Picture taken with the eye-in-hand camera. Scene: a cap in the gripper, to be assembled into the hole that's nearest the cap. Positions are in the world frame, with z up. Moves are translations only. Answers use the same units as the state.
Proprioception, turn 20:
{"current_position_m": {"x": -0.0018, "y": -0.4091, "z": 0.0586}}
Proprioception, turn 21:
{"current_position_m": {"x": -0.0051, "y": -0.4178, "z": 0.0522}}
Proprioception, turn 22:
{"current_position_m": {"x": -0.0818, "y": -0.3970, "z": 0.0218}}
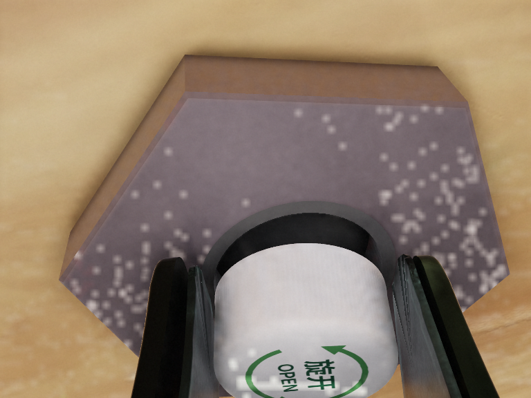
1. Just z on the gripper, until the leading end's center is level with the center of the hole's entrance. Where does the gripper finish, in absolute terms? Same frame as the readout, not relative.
{"x": -0.0818, "y": -0.3970, "z": 0.0171}
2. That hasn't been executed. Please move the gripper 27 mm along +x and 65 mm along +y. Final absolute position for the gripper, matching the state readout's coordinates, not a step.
{"x": -0.0548, "y": -0.3320, "z": 0.0218}
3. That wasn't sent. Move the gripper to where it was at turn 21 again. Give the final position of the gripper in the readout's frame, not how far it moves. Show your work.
Now at {"x": -0.0818, "y": -0.3970, "z": 0.0218}
Move by {"x": 0.0767, "y": -0.0208, "z": 0.0304}
x: -0.0818 + 0.0767 = -0.0051
y: -0.3970 - 0.0208 = -0.4178
z: 0.0218 + 0.0304 = 0.0522
So: {"x": -0.0051, "y": -0.4178, "z": 0.0522}
